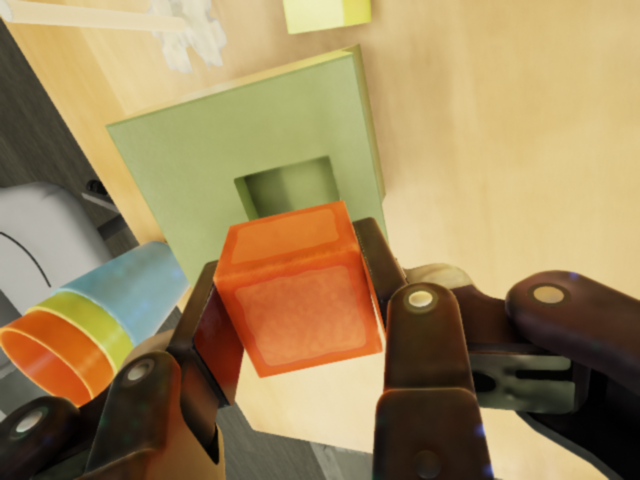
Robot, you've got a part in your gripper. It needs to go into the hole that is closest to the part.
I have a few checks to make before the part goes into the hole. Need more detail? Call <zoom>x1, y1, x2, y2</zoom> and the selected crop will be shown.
<zoom>120, 90, 420, 390</zoom>
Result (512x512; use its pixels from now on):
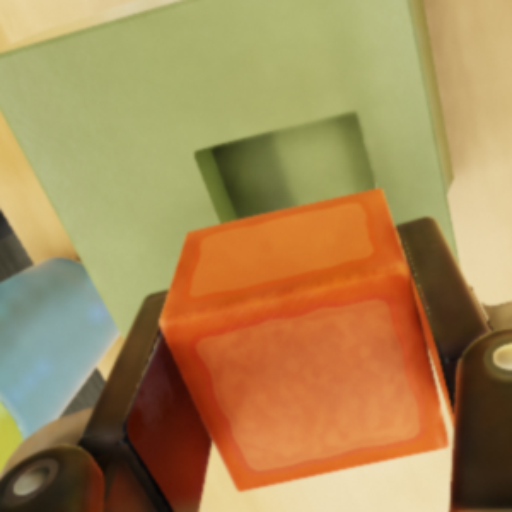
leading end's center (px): (309,292)
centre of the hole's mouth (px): (298,206)
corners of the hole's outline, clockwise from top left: (191,151), (357,106), (393,255), (247,292)
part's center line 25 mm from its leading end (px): (312,375)
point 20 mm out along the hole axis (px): (297,244)
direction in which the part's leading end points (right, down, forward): [-0.07, -0.48, 0.87]
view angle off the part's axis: 32°
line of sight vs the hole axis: 24°
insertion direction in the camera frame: [-0.06, -0.48, 0.87]
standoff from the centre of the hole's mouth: 34 mm
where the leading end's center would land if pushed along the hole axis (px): (308,217)
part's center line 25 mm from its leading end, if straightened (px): (311,375)
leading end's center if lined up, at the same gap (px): (297,279)

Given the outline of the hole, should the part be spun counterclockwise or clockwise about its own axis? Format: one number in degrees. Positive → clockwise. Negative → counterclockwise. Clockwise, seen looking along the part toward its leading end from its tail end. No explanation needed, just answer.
-1

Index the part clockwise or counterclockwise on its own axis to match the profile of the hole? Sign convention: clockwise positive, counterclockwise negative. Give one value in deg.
-1

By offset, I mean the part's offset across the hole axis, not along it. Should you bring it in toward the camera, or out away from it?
In toward the camera

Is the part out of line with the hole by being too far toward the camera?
No
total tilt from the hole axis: 1°
